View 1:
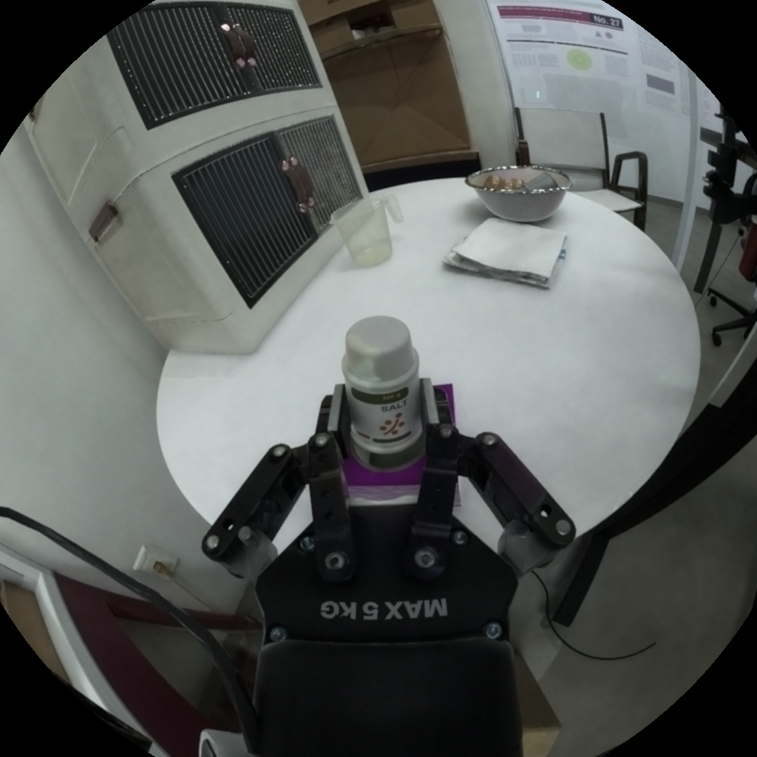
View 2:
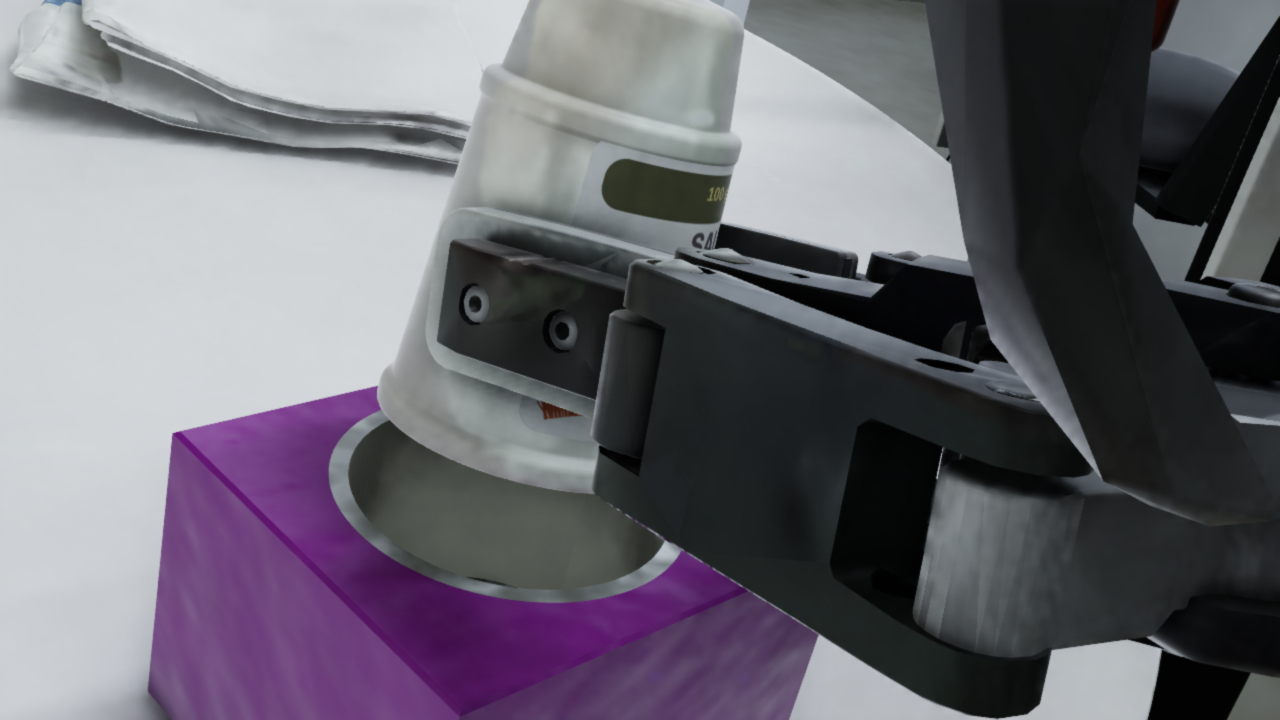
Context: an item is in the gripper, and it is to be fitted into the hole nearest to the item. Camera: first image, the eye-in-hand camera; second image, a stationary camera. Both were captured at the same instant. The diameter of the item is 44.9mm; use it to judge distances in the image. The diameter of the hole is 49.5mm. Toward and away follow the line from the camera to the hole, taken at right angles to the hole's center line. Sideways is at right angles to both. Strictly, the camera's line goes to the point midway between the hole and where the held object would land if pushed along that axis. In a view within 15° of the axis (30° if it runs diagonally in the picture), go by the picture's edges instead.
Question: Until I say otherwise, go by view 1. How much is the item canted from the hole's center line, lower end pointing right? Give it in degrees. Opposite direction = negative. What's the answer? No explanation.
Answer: -12

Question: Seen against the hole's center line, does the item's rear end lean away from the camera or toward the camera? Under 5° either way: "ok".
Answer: ok

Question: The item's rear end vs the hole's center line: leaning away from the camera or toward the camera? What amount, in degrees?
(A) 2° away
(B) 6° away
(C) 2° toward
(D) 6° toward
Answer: A

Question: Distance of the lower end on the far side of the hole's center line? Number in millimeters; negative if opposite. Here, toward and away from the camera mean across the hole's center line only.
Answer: 0.3

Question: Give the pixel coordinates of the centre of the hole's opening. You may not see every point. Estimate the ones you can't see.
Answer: (390, 432)

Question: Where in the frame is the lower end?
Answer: (386, 423)

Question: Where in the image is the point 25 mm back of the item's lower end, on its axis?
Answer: (383, 395)

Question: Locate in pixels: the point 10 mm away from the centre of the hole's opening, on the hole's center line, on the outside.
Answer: (386, 423)

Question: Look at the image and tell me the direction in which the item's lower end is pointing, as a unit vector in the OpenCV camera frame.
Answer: [0.08, 0.73, 0.68]

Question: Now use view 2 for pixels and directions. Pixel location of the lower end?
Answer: (522, 434)

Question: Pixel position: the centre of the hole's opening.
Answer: (511, 489)

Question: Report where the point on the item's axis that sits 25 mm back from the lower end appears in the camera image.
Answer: (563, 276)

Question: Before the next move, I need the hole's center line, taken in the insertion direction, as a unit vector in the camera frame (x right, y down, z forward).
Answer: [-0.22, 0.87, 0.45]

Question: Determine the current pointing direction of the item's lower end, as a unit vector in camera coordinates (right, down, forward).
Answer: [-0.26, 0.93, 0.24]

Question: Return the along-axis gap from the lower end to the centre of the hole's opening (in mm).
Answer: 9.7

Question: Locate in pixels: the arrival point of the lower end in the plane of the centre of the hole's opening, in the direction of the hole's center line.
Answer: (510, 487)

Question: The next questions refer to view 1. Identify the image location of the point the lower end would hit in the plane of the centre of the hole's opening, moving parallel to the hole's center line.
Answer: (390, 431)
